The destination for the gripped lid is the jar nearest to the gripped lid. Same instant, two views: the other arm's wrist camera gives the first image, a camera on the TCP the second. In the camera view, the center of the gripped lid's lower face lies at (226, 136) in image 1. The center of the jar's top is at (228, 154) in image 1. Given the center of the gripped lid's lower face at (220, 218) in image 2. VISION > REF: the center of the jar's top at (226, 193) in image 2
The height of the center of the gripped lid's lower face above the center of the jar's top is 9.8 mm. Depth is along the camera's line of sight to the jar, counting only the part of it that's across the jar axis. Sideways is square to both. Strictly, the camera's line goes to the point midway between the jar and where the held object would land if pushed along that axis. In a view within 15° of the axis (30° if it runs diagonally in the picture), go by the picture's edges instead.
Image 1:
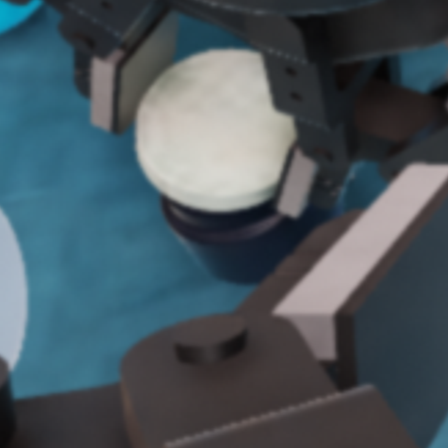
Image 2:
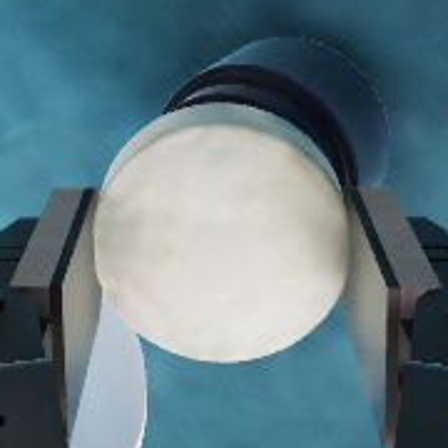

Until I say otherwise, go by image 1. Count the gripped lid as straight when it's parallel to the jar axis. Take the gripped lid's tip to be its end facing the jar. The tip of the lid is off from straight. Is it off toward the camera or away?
away

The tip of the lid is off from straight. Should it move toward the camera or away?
toward

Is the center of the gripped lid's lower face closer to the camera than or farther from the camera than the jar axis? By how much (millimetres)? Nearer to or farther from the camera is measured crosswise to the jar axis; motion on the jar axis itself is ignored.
2.5 mm closer

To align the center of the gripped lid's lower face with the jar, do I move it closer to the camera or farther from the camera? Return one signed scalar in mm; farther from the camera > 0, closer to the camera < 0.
2.5

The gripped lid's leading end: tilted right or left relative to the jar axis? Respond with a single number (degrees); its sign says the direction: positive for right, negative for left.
-13
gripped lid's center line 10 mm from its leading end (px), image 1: (229, 120)
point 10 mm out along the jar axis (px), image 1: (215, 133)
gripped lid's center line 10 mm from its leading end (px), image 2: (221, 247)
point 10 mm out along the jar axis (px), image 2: (202, 215)
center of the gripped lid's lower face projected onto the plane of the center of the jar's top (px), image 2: (243, 195)
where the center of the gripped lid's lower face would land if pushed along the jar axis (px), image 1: (239, 157)
